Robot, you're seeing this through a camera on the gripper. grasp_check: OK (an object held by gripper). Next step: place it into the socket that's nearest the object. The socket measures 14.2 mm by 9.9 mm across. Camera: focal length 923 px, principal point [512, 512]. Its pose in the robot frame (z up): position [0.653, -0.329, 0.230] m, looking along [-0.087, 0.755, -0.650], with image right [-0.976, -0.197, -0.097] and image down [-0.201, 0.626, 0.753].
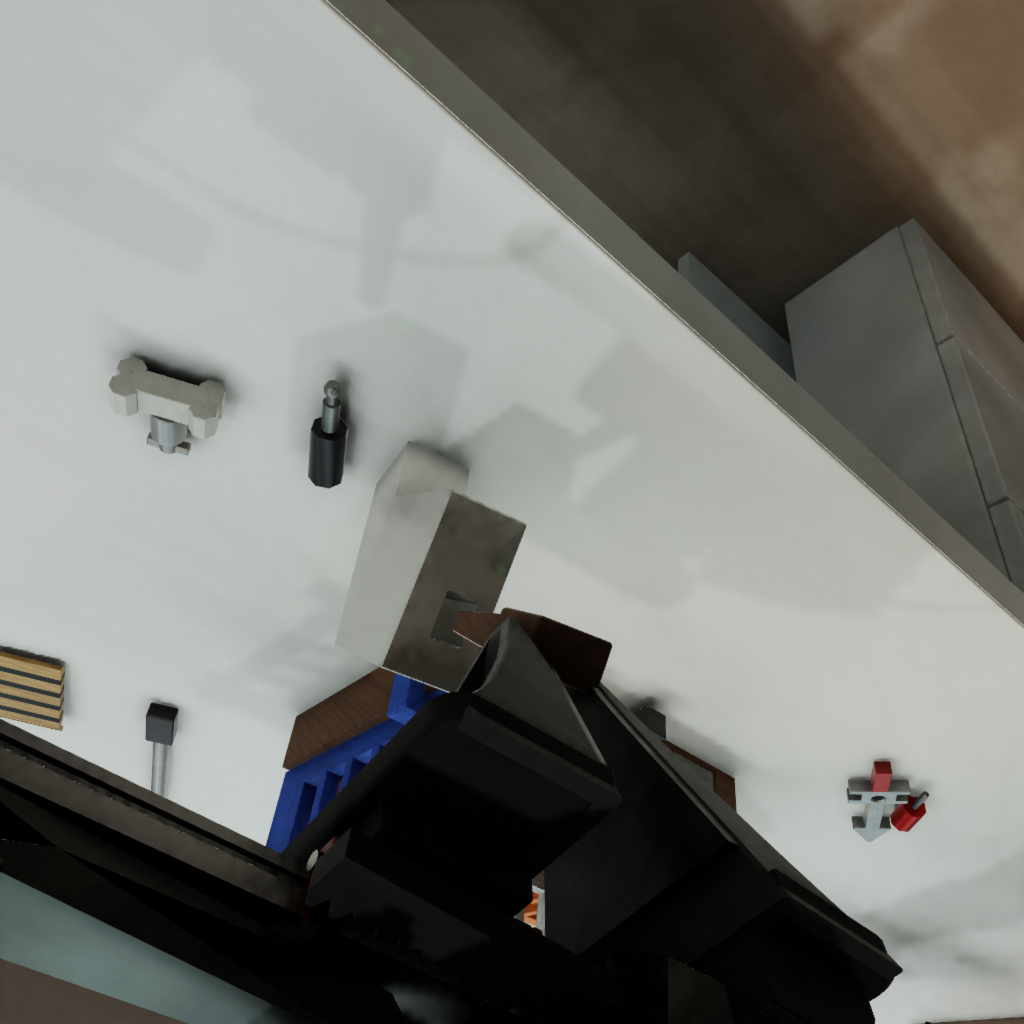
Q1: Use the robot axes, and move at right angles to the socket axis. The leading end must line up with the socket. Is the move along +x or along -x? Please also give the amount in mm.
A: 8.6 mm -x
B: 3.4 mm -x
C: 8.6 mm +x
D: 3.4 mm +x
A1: B
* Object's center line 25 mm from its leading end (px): [502, 635]

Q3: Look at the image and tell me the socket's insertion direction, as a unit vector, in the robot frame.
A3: [0.30, 0.79, -0.54]

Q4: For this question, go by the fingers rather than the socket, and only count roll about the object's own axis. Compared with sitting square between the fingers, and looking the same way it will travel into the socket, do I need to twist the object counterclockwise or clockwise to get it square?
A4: clockwise
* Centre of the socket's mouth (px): [454, 619]
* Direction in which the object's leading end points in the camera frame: [-0.39, 0.00, 0.92]

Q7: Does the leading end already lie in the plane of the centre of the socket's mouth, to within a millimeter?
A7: No

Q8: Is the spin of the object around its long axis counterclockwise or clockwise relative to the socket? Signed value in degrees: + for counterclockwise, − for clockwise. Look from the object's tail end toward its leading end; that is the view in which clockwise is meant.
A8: 1.5

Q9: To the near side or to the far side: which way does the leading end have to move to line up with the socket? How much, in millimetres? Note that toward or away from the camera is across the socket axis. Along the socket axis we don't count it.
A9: Far side, 3.5 mm

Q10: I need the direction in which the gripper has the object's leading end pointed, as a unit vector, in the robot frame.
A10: [0.30, 0.77, -0.56]

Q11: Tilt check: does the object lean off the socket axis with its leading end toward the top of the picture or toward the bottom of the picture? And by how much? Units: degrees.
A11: Up, 1.0°
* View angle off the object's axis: 21.3°
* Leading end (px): [465, 623]
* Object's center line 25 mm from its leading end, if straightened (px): [501, 633]
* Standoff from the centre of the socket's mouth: 18.4 mm
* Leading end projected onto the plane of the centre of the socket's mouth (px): [442, 618]
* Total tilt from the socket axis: 1.1°
